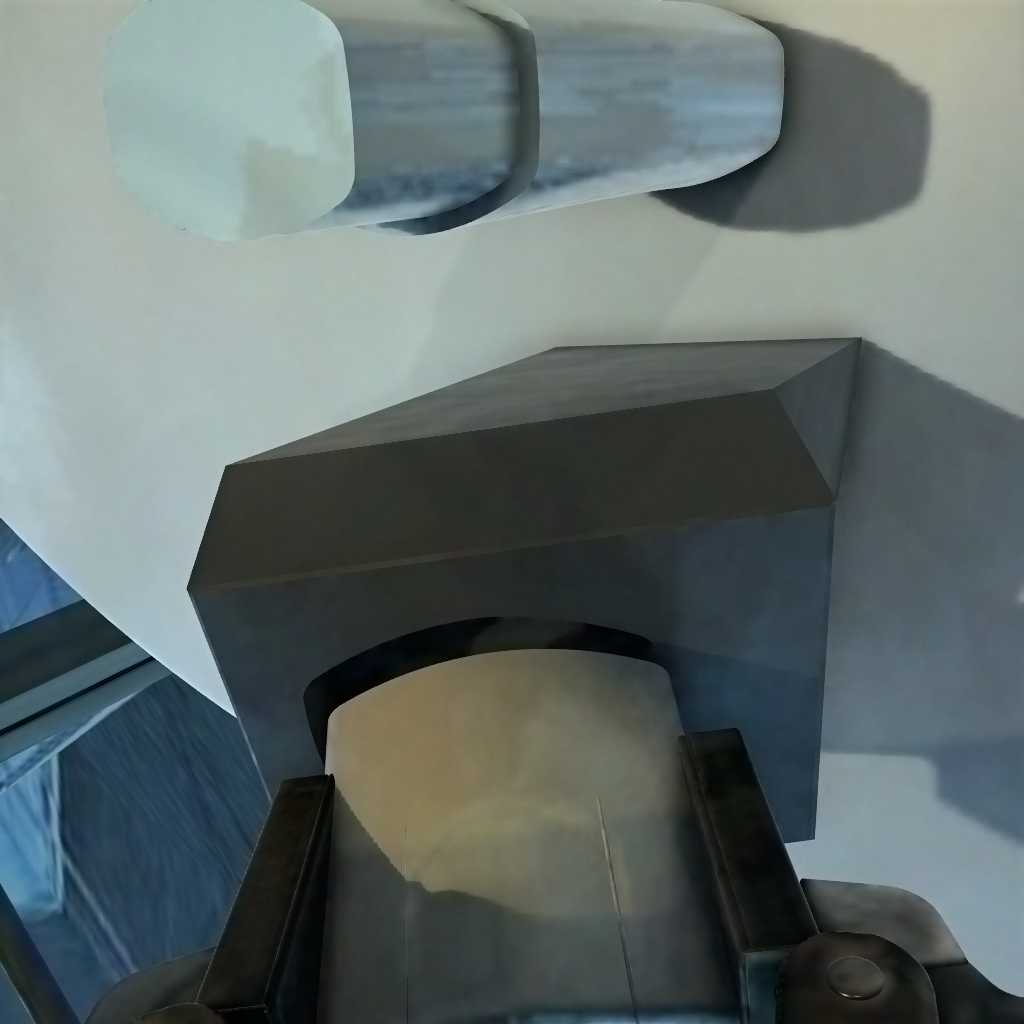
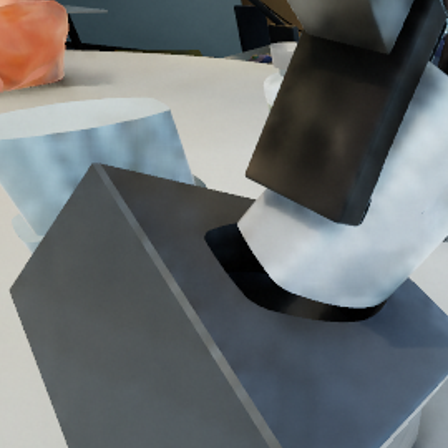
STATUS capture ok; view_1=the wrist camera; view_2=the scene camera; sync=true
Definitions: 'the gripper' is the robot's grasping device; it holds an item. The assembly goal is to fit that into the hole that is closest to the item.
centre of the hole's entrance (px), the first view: (487, 713)
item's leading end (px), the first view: (504, 729)
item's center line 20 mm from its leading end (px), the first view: (514, 863)
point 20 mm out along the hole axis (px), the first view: (494, 834)
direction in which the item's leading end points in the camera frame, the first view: [-0.07, -0.63, 0.78]
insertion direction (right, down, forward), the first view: [-0.06, -0.56, 0.83]
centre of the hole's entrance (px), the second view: (317, 268)
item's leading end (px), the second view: (331, 258)
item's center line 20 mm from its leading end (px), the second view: (387, 197)
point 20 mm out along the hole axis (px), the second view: (369, 200)
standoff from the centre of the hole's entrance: 3 mm
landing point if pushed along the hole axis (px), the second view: (323, 268)
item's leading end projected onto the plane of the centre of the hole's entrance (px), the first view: (502, 712)
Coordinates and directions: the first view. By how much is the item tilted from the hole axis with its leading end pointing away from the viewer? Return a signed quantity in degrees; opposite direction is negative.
-5
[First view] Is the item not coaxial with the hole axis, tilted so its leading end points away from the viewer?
no
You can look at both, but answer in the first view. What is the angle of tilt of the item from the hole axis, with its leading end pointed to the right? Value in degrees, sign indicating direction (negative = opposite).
0
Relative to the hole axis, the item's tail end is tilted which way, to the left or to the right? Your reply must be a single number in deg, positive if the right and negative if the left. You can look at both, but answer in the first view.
0
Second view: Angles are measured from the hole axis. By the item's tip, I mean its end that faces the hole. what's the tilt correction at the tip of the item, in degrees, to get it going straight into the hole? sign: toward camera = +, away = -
+2°
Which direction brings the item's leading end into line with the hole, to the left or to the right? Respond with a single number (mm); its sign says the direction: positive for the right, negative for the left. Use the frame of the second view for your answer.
-1
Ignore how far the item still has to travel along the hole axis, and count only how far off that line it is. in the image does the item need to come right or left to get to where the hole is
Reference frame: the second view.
left
